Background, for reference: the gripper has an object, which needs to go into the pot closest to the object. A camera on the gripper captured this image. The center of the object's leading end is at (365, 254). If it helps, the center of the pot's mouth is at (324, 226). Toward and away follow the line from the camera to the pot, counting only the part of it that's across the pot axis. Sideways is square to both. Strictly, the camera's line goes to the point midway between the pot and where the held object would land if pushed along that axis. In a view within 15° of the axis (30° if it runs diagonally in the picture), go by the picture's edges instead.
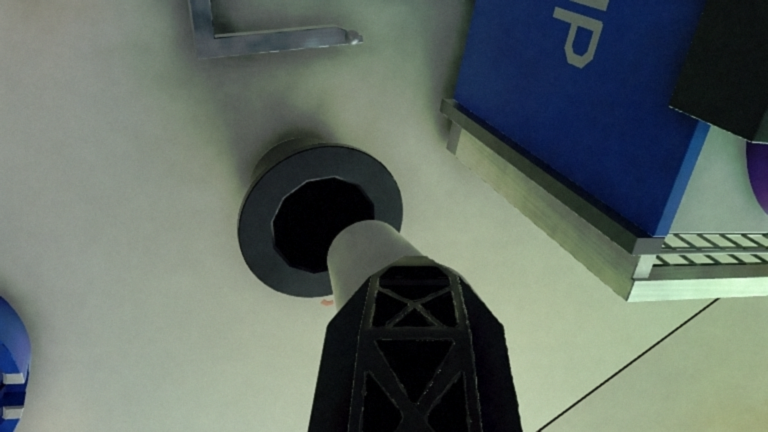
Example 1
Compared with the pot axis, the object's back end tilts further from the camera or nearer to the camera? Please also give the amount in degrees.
nearer, 1.1°

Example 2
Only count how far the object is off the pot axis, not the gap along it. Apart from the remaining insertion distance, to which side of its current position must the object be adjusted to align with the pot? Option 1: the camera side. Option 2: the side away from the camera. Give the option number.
2

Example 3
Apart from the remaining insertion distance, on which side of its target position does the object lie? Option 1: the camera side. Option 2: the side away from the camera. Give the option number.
1
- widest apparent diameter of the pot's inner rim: 104 px
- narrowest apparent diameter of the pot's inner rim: 88 px
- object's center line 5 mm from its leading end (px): (370, 264)
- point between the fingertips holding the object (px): (403, 331)
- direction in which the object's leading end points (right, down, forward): [-0.30, -0.44, 0.84]
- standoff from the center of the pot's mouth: 28.0 mm
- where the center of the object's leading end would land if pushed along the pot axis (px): (334, 207)
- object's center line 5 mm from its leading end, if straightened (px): (371, 264)
